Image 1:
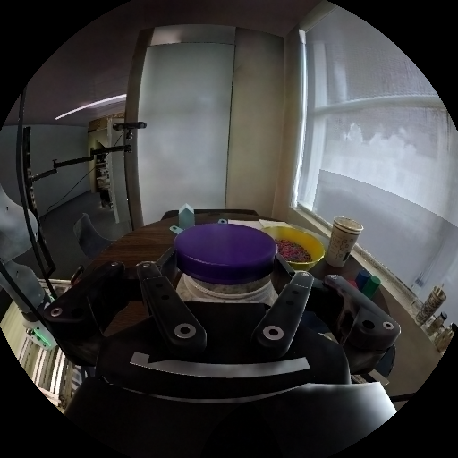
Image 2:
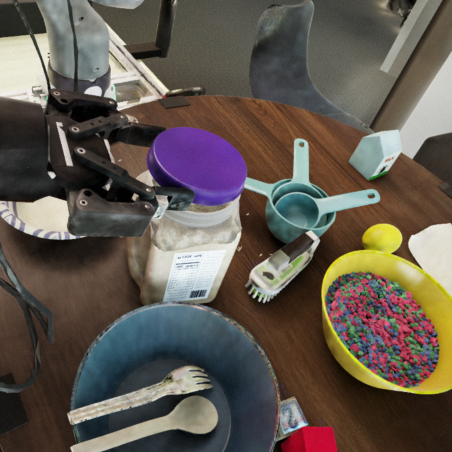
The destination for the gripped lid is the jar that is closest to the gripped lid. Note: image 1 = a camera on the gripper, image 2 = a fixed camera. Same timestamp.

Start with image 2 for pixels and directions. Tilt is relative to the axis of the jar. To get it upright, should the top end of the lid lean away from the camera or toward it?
toward
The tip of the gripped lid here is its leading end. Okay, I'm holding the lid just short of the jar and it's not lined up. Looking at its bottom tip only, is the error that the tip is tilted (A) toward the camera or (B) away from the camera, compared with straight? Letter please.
A
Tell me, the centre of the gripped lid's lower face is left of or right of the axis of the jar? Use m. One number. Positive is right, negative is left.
-0.002
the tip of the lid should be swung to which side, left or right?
right
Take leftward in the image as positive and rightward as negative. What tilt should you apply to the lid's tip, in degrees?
-5°
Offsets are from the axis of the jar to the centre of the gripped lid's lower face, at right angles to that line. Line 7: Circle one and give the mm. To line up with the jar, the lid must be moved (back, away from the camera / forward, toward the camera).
Forward, toward the camera, 6 mm
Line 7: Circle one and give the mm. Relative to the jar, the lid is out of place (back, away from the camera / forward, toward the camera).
Back, away from the camera, 6 mm
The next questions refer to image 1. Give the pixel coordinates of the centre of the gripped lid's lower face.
(225, 253)
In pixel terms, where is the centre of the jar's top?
(230, 261)
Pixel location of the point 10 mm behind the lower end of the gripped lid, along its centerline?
(225, 243)
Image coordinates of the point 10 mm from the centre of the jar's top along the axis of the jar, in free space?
(231, 252)
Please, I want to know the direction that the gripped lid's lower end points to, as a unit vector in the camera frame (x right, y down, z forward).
[-0.06, 0.94, 0.33]
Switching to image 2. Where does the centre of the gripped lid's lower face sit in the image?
(196, 169)
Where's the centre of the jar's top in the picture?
(196, 179)
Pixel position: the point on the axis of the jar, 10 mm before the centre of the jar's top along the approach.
(198, 171)
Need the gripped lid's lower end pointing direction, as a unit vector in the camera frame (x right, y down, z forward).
[-0.32, 0.65, 0.69]
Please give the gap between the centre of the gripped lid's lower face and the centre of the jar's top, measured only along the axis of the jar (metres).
0.008
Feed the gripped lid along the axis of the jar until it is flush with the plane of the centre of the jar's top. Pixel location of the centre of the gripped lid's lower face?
(195, 175)
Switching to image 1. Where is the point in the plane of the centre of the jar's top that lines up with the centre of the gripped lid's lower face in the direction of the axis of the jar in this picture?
(224, 260)
